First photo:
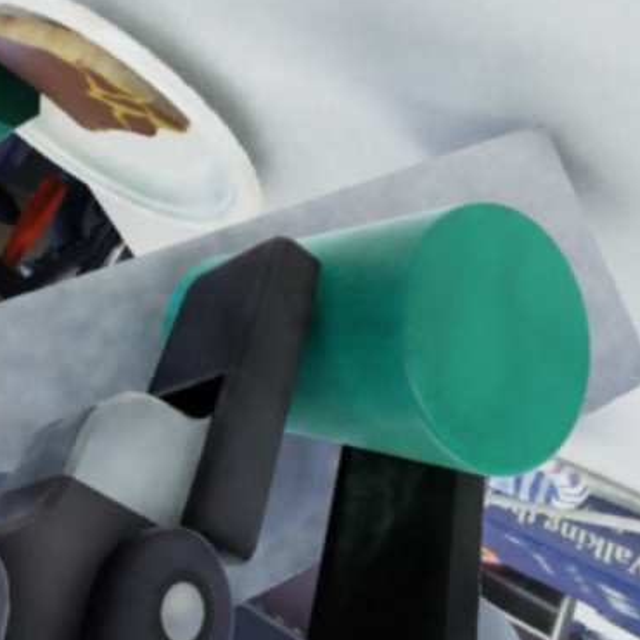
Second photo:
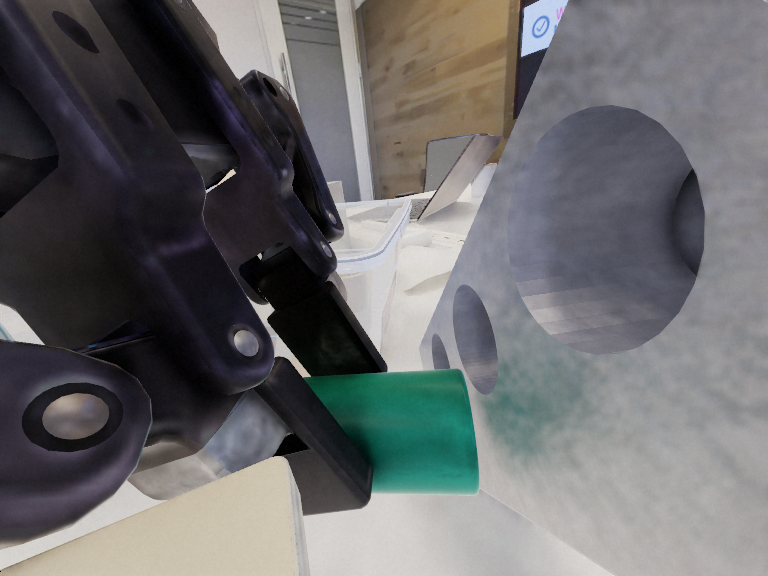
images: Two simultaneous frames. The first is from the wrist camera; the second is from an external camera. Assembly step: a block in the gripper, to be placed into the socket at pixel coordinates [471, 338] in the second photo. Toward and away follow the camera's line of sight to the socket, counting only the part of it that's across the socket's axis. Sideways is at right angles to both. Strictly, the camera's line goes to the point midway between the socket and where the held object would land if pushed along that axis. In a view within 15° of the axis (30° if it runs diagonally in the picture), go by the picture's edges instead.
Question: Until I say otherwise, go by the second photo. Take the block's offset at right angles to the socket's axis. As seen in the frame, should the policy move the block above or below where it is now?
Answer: Above

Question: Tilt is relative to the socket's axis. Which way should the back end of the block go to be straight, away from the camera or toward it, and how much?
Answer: Toward the camera, 11 degrees.

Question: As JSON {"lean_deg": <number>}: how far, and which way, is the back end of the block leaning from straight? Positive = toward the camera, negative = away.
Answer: {"lean_deg": -11}

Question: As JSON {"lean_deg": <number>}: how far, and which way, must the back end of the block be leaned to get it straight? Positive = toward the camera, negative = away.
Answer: {"lean_deg": 11}

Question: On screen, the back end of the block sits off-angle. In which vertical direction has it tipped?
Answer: Up

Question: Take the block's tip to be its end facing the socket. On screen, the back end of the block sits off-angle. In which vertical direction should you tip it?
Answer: Down

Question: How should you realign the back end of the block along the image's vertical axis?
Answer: Tilt it down
